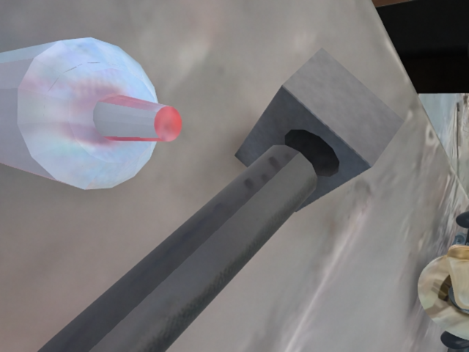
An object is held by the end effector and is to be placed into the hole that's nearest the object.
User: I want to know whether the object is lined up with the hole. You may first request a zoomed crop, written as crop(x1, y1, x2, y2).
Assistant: crop(100, 62, 390, 352)
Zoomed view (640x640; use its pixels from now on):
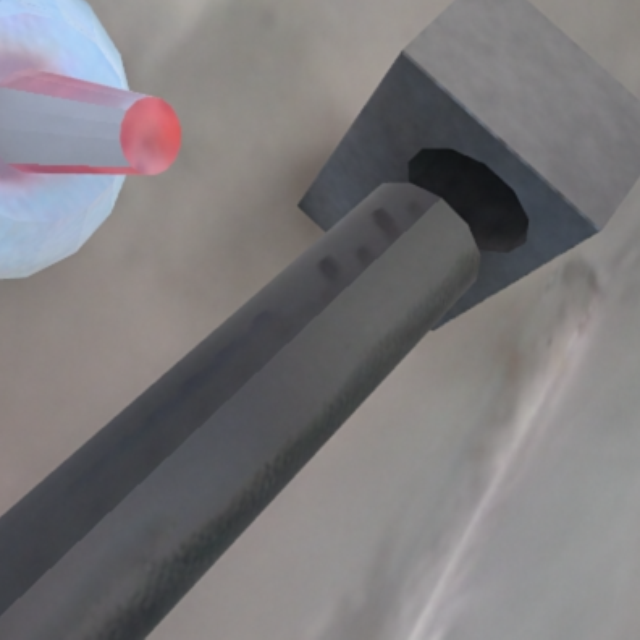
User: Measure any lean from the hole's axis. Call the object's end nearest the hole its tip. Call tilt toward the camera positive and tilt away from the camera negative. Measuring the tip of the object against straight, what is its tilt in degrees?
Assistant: -7°
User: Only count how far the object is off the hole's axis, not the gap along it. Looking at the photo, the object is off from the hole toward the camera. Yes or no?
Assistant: No
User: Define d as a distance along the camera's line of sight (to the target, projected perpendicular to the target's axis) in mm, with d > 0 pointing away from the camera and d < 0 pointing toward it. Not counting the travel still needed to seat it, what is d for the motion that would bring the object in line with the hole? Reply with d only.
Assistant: -3
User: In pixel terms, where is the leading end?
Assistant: (421, 236)
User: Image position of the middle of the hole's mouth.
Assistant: (465, 201)
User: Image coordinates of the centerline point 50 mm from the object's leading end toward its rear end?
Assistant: (312, 345)
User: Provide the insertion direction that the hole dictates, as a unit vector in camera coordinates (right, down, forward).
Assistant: [0.62, -0.65, 0.44]
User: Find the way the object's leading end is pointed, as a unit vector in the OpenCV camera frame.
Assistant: [0.63, -0.55, 0.55]
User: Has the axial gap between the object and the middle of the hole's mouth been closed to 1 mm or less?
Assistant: No
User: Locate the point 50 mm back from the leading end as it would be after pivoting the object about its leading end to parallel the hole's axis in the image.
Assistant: (314, 361)
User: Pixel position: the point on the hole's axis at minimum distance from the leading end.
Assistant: (434, 238)
